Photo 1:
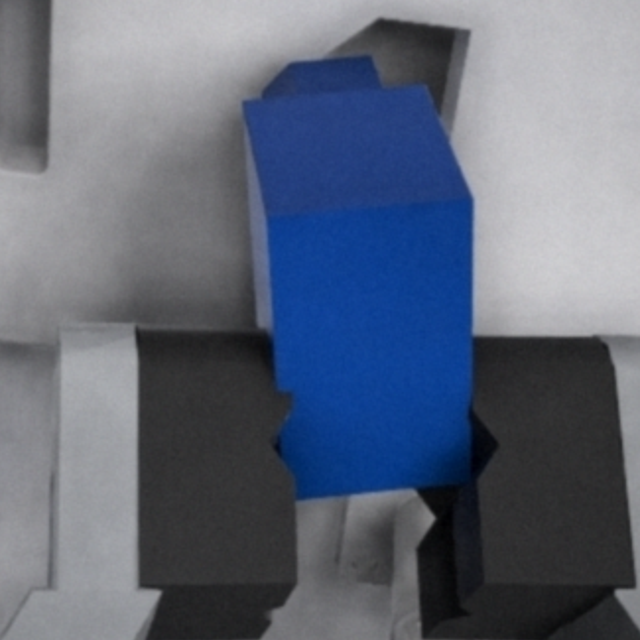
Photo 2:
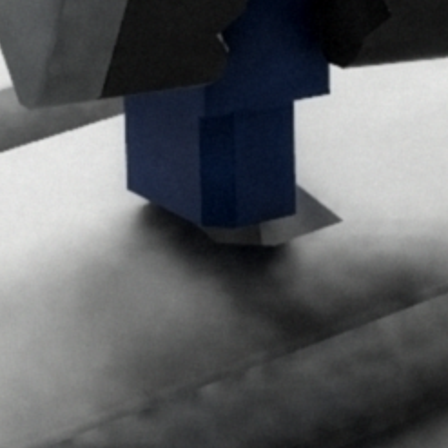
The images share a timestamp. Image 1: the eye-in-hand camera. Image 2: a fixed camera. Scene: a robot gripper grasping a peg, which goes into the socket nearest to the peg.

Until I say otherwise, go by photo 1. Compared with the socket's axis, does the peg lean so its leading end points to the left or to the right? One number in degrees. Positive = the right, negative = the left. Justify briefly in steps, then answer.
Leading end at (320, 163)
20 mm back along its center line: (359, 303)
If it were straight, that would be at (302, 325)
The difference has a component of 55.1 px to the right
At about 15.52 px/mm, that's 55.1 / 15.52 = 3.6 mm
Its tail end leans asin(3.6 / 20) = 10° that way, so its leading end points to the left
Answer: -10

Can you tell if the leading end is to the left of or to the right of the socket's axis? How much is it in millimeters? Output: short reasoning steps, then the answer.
Leading end at (320, 163), socket at (381, 135)
Gap along the axis ≈ 2.1 mm
Pushed straight in, it lands at (322, 148)
Its miss has a component of 57.8 px to the left
Scale that way ≈ 13.46 px/mm
Offset = 57.8 / 13.46 = 4.3 mm
Answer: 4.3 mm left

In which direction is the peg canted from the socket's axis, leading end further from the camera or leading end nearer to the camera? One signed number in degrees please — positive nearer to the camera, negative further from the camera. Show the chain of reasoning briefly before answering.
Leading end at (320, 163)
20 mm back along its center line: (359, 303)
If it were straight, that would be at (302, 325)
The difference has a component of 22.8 px nearer to the camera
At about 12.5 px/mm, that's 22.8 / 12.5 = 1.8 mm
Its tail end leans asin(1.8 / 20) = 5° that way, so its leading end points further from the camera
Answer: -5

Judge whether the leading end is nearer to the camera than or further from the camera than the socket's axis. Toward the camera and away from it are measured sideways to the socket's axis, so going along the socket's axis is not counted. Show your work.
Photo 1: leading end at (320, 163), socket at (381, 135)
Photo 2: leading end at (203, 198), socket at (241, 197)
Let g be the gap along the axis, d the offset away from photo 1's camera, and s the offset to the right in photo 1
s ≈ -4.3 mm
In photo 1 it looks 2.3 mm out along the axis: 0.51 g + 0.86 d + 0.03 s = 2.3
In photo 2 it looks 0.4 mm out along the axis: 0.89 g - 0.41 d + 0.18 s = 0.4
Solving: g = 2.1 mm, d = 1.6 mm
Answer: further
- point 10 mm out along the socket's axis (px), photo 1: (376, 208)
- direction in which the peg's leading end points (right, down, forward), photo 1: [-0.12, -0.54, 0.83]
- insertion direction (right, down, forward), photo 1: [0.07, -0.61, 0.79]
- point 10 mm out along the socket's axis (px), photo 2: (225, 93)
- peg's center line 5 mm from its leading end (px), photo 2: (201, 142)
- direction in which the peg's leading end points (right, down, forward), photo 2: [0.03, 0.99, 0.14]
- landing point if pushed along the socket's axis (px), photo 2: (206, 220)
